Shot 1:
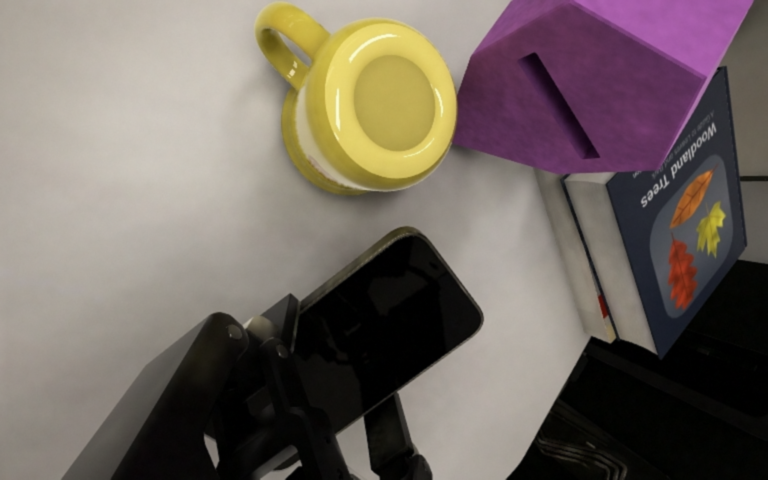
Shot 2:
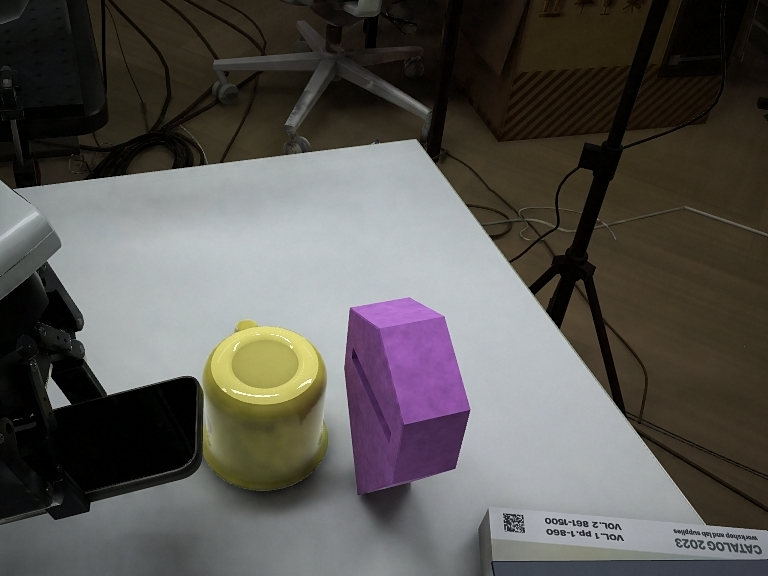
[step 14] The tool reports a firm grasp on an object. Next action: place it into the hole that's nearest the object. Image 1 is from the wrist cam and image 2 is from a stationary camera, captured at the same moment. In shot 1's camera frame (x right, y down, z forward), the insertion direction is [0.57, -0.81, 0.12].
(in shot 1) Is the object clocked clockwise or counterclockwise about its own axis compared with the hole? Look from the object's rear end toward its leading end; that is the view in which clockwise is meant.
Counterclockwise
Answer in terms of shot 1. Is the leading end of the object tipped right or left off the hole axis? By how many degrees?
19 degrees right
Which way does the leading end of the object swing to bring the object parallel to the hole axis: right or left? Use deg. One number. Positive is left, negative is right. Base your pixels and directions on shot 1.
19
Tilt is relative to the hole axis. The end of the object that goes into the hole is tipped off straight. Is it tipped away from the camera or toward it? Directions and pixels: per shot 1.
toward
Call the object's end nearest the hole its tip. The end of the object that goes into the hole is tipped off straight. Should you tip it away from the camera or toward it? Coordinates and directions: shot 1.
away
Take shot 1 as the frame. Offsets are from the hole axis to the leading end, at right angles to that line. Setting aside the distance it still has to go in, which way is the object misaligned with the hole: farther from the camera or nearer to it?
Nearer
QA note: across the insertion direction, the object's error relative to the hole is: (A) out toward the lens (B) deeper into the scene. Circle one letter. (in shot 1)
A
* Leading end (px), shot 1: (453, 273)
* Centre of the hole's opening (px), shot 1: (561, 112)
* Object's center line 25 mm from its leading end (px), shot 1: (413, 303)
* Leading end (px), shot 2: (201, 420)
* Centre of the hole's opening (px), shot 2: (370, 393)
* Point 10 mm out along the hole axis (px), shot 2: (355, 396)
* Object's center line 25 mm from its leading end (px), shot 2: (161, 430)
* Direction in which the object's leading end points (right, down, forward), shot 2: [0.97, -0.25, -0.03]
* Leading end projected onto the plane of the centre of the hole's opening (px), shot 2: (369, 385)
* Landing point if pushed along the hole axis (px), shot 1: (564, 106)
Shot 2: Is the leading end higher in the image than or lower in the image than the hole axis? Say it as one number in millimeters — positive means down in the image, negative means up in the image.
-4.9
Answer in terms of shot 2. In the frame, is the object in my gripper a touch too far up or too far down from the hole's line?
up
